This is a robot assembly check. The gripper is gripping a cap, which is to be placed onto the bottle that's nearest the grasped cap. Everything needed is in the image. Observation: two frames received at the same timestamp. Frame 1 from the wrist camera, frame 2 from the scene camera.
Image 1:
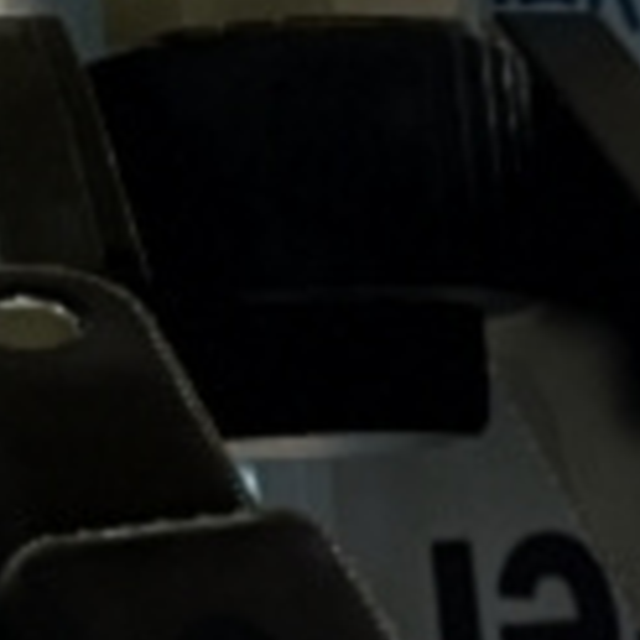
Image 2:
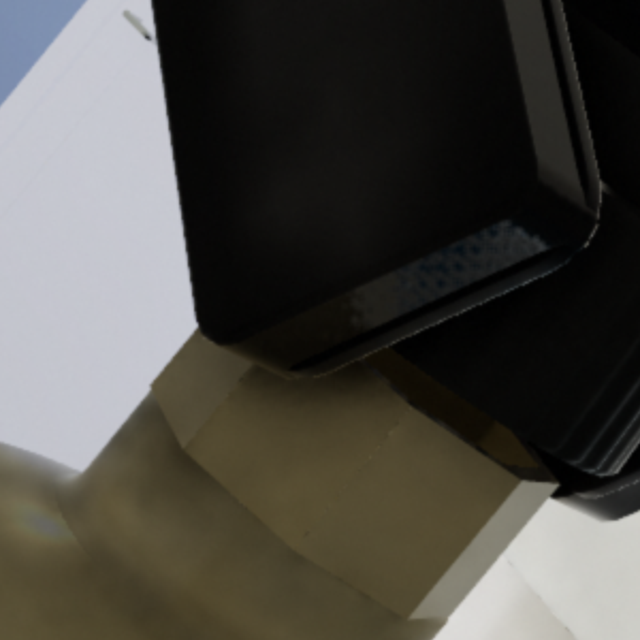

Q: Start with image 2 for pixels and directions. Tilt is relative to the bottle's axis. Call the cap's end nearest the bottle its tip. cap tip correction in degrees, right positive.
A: -3

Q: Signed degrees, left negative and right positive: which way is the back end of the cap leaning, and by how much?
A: -3°

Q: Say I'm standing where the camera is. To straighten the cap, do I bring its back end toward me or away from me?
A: Toward
